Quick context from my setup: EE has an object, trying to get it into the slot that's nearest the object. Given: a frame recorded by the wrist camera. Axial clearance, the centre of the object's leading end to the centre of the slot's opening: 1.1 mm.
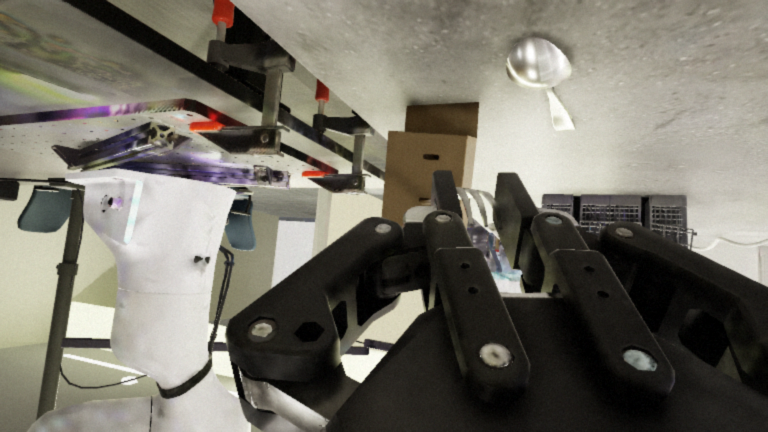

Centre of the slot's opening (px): (426, 201)
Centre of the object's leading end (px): (425, 203)
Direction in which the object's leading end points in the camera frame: [-0.02, 0.01, 1.00]
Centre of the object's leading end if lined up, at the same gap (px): (426, 201)
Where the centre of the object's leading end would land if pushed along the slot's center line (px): (425, 203)

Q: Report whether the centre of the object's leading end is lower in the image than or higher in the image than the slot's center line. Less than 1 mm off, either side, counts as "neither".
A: Lower

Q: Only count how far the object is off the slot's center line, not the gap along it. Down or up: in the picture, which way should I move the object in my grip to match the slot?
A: up

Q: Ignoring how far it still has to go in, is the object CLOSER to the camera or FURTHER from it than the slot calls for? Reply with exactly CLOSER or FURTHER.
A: FURTHER

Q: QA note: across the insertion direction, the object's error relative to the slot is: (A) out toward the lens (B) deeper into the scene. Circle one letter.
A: B

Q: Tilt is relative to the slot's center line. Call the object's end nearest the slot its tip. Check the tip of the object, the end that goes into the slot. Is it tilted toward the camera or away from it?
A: Away from it

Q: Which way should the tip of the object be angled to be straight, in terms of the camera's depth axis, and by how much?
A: Toward the camera, 24°
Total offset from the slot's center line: 2.4 mm
